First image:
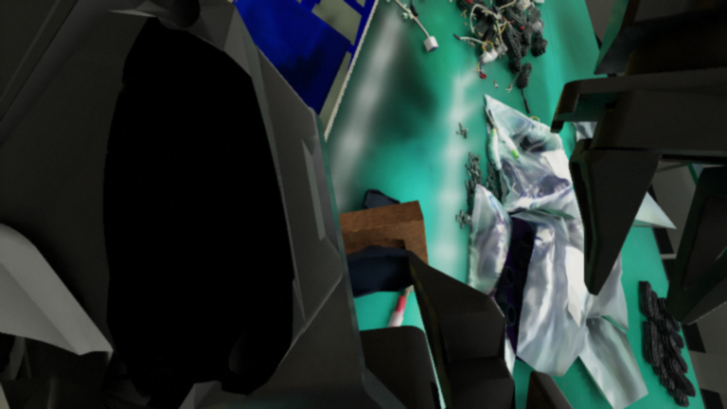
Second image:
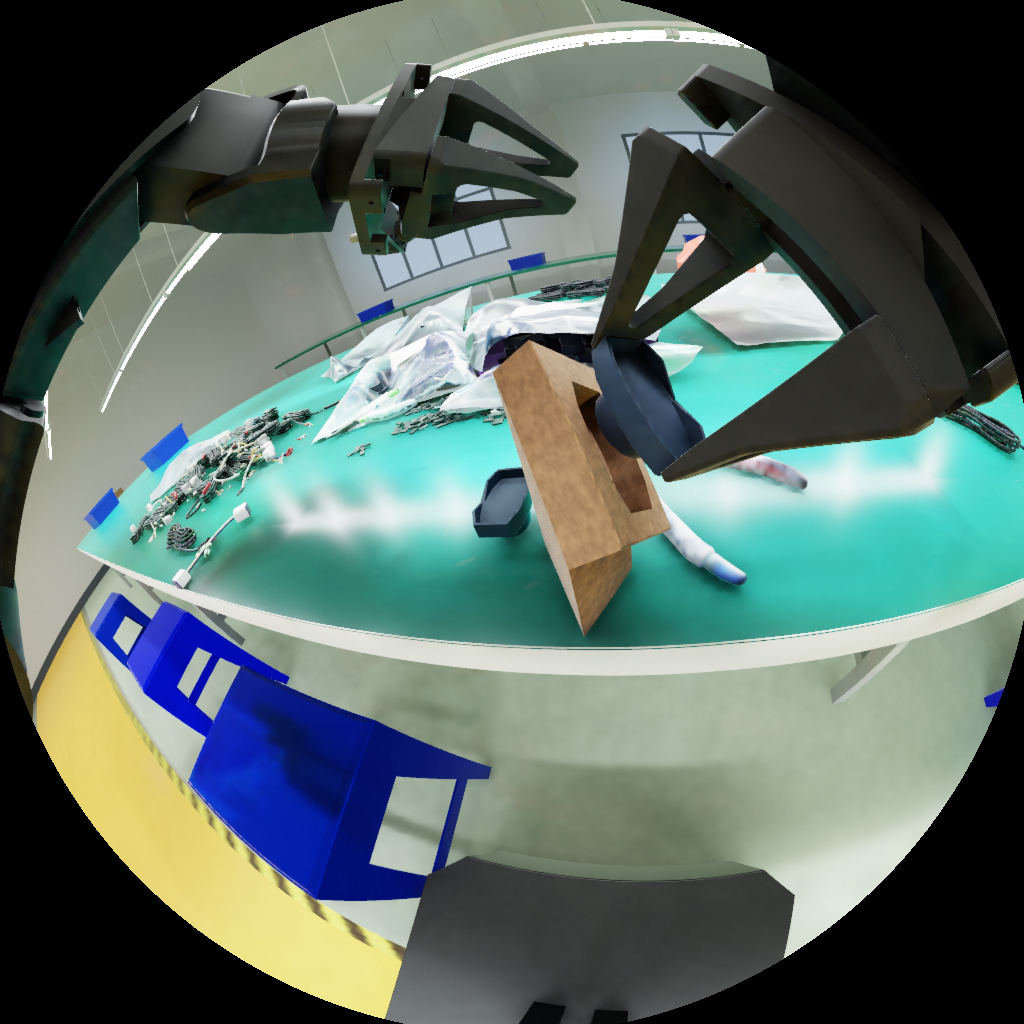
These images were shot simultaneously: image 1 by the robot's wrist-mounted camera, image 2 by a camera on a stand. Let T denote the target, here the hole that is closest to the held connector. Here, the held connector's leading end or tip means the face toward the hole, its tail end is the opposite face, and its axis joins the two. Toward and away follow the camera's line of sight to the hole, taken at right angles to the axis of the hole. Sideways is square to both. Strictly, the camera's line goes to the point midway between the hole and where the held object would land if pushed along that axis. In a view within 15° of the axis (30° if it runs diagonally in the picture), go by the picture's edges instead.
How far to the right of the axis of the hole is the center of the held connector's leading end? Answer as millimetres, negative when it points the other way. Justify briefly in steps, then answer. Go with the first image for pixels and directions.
Leading end at (374, 258), hole at (370, 254)
Gap along the axis ≈ 7.0 mm
Pushed straight in, it lands at (373, 251)
Its miss has a component of 3.7 px to the right
Scale that way ≈ 1.29 px/mm
Offset = 3.7 / 1.29 = 2.9 mm
Answer: 2.9
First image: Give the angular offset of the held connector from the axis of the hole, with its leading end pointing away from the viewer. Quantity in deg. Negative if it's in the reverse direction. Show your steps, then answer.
If it were straight, the held connector would be seen about 52° from end-on
It's seen about 29° from end-on
Its tail end leans 52 - 29 = 23° toward the viewer, so its leading end points away from the viewer
Answer: 23
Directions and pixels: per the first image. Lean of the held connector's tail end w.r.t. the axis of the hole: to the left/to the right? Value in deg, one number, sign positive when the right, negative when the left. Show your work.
Leading end at (374, 258)
20 mm back along its center line: (372, 273)
If it were straight, that would be at (374, 282)
The difference has a component of 1.7 px to the left
At about 1.5 px/mm, that's 1.7 / 1.5 = 1.1 mm
Its tail end leans asin(1.1 / 20) = 3° that way, so its leading end points to the right
Answer: -3
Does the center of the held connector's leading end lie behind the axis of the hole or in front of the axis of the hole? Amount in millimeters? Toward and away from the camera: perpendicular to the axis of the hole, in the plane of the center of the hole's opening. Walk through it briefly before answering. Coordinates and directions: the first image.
The first image: leading end at (374, 258), hole at (370, 254)
The second image: leading end at (621, 427), hole at (614, 445)
Let g be the gap along the axis, d the offset away from the first image's camera, and s the offset to the right in the first image
s ≈ 2.9 mm
In the first image it looks 2.7 mm out along the axis: 0.78 g + 0.63 d - 0.01 s = 2.7
In the second image it looks -4.5 mm across the axis (down is positive): 0.47 d - 0.88 s = -4.5
Solving: g = 6.8 mm, d = -4.1 mm
Answer: In front, 4.1 mm
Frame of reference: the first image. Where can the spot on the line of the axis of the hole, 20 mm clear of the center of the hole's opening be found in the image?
(370, 277)
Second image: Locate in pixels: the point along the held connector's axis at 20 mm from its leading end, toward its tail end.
(653, 397)
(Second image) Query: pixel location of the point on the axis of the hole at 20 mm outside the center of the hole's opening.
(656, 420)
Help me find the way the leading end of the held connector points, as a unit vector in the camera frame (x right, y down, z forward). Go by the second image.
[-0.34, 0.34, 0.88]
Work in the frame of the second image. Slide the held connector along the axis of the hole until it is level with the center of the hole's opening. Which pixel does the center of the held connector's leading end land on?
(606, 436)
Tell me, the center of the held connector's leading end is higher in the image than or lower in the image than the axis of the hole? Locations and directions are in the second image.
Higher
